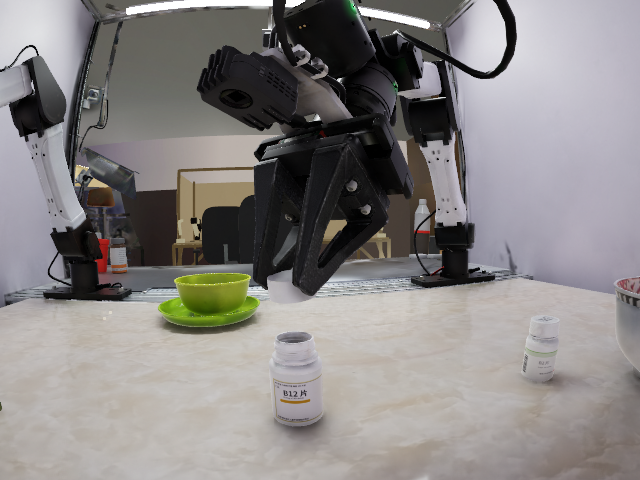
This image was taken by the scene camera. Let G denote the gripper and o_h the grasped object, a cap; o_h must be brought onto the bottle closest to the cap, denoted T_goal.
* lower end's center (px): (293, 295)
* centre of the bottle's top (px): (294, 336)
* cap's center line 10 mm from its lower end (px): (291, 279)
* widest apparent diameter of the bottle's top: 39 px
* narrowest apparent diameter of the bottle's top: 13 px
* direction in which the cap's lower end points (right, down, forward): [0.10, 0.99, 0.13]
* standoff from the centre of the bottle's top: 27 mm
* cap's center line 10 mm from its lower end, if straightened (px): (292, 278)
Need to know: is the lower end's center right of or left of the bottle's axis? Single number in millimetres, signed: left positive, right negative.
0
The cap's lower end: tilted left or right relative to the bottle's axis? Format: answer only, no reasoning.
right
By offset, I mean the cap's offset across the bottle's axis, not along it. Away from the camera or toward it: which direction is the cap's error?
Toward the camera.
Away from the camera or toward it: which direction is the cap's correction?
Away from the camera.
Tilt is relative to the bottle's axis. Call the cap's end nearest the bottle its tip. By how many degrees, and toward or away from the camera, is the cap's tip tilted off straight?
5 degrees, away from the camera.
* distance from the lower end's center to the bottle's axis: 5 mm
